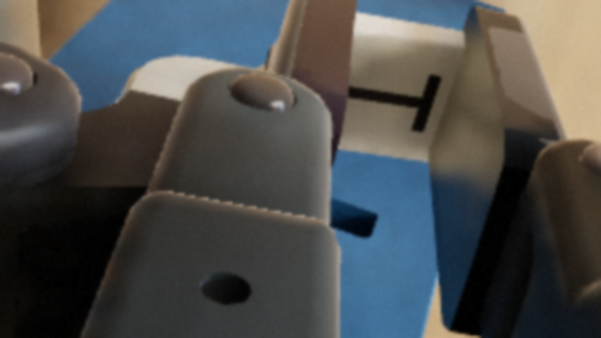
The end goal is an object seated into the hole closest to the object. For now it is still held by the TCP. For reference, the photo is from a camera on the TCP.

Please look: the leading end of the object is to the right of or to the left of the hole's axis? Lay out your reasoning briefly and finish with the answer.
Leading end at (370, 146), hole at (307, 203)
Gap along the axis ≈ 16.1 mm
Pushed straight in, it lands at (341, 234)
Its miss has a component of 41.7 px to the right
Scale that way ≈ 7.09 px/mm
Offset = 41.7 / 7.09 = 5.9 mm
=> right

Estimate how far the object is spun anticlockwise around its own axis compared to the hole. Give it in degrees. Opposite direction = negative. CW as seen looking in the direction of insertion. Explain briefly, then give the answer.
Across its leading end, its midline runs from (299, 136) to (437, 156)
Matched to the hole, that would run from (303, 123) to (437, 169)
So it's rolled about 17° anticlockwise
=> +17

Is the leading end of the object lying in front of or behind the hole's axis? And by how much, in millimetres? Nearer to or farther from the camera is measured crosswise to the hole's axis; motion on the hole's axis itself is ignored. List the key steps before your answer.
Leading end at (370, 146), hole at (307, 203)
Gap along the axis ≈ 16.1 mm
Pushed straight in, it lands at (341, 234)
Its miss has a component of 19.6 px toward the viewer
Scale that way ≈ 4.95 px/mm
Offset = 19.6 / 4.95 = 4.0 mm
=> 4.0 mm in front

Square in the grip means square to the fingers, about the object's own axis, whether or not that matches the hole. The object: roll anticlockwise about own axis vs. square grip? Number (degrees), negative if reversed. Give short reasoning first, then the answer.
Across its leading end, its midline runs from (299, 136) to (437, 156)
Square in the fingers, that would run from (300, 131) to (438, 161)
So it's rolled about 7° anticlockwise
=> +7
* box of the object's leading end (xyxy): [299, 126, 439, 166]
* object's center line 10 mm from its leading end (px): (388, 86)
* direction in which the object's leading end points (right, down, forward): [-0.27, 0.83, 0.49]
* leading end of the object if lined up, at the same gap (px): (333, 116)
